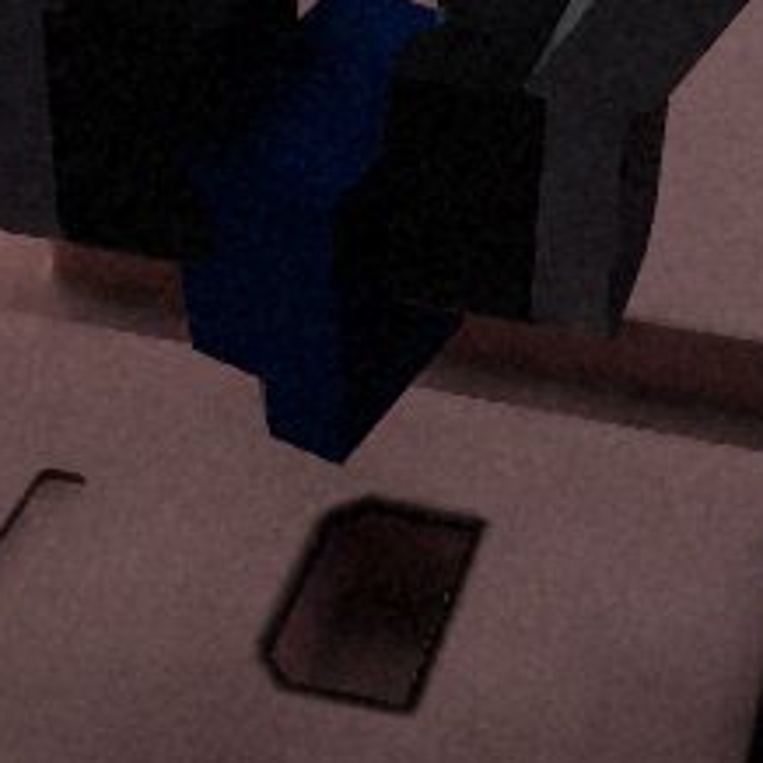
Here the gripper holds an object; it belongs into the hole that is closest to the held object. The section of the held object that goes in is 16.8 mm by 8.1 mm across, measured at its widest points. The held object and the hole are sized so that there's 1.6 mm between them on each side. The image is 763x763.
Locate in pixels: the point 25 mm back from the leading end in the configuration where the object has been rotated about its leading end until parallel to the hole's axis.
(347, 73)

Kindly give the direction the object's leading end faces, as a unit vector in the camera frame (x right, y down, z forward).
[-0.10, 0.71, 0.70]

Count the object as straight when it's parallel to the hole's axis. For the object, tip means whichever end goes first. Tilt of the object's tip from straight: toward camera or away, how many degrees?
Away, 5.3°

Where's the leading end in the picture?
(357, 372)

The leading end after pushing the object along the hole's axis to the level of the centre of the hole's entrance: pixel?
(365, 594)

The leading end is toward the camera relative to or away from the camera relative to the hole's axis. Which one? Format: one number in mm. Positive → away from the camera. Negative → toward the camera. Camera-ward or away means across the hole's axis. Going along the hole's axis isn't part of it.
0.1

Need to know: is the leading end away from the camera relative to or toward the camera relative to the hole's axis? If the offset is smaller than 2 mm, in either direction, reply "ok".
ok

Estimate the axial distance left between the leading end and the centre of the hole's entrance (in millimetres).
22.9 mm

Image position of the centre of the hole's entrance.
(370, 595)

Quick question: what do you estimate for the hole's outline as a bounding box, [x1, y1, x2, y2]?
[271, 507, 469, 699]

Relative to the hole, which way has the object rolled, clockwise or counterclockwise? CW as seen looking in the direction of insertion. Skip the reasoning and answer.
clockwise

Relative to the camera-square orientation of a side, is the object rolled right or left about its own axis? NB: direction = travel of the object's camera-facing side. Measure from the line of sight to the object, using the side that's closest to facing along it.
left

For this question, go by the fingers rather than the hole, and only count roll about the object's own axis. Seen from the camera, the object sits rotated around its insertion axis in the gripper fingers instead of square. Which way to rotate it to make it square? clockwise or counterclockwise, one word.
counterclockwise

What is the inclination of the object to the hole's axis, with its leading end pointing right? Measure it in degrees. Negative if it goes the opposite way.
0.7

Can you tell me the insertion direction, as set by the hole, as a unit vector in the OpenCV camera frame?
[-0.09, 0.77, 0.63]

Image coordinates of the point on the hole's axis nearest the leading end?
(363, 373)
